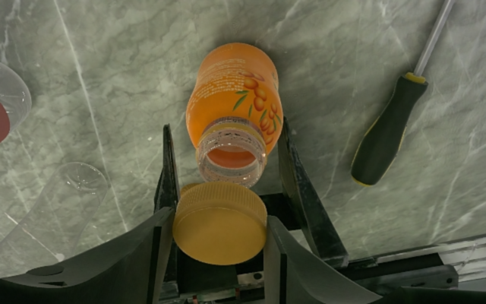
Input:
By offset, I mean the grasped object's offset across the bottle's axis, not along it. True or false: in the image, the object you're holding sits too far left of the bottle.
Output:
True

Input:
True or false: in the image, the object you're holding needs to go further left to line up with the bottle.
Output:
False

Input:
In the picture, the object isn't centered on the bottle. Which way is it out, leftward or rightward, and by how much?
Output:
Leftward, 2 mm

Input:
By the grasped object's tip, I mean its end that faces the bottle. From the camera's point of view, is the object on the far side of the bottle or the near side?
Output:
The near side

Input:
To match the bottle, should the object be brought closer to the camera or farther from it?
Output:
Farther
